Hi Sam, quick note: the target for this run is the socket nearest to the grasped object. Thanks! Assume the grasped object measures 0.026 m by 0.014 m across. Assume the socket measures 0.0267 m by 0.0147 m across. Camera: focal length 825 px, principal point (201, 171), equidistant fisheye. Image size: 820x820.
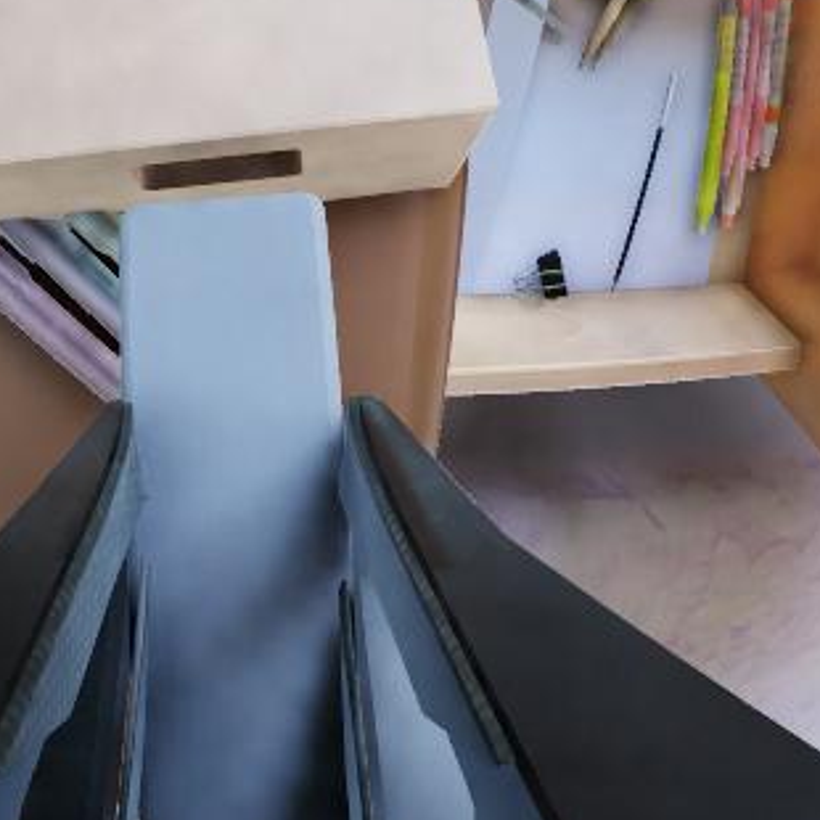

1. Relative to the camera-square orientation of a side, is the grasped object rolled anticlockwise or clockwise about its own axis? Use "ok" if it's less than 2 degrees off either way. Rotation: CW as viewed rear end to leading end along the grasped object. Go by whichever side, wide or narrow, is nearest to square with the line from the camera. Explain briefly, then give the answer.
Across its leading end, its midline runs from (129, 220) to (319, 205)
Square to the camera, that would run from (127, 218) to (319, 207)
So it's rolled about 4° anticlockwise
Final answer: Anticlockwise

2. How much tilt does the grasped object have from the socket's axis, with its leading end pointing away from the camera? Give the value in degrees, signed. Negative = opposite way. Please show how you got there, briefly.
If it were straight, the grasped object would be seen about 77° from end-on
It's seen about 71° from end-on
Its rear end leans 77 - 71 = 6° nearer to the camera, so its leading end points further from the camera
Final answer: 6

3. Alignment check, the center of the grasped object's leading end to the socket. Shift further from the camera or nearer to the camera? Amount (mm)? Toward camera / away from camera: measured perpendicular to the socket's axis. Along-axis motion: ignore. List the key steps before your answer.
Leading end at (223, 213), socket at (218, 171)
Gap along the axis ≈ 11.4 mm
Pushed straight in, it lands at (216, 132)
Its miss has a component of 39.0 px nearer to the camera
Scale that way ≈ 2.07 px/mm
Offset = 39.0 / 2.07 = 18.8 mm
Final answer: 18.8 mm further

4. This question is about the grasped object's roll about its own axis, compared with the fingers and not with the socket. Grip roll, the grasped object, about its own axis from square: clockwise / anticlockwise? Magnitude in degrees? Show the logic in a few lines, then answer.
Across its leading end, its midline runs from (129, 220) to (319, 205)
Square in the fingers, that would run from (127, 218) to (319, 208)
So it's rolled about 5° anticlockwise
Final answer: 5 degrees anticlockwise

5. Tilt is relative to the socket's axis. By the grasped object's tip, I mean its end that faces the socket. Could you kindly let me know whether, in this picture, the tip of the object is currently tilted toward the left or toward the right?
The tip is tilted toward the right.

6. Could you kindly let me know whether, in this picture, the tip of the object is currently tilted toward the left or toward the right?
The tip is tilted toward the right.
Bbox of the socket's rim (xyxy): [126, 148, 302, 191]
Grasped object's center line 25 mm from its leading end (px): (233, 402)
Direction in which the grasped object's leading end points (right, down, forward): [-0.04, -0.92, 0.38]
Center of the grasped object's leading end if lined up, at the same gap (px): (224, 241)
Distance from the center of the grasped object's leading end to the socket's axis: 18.9 mm
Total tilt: 6 degrees
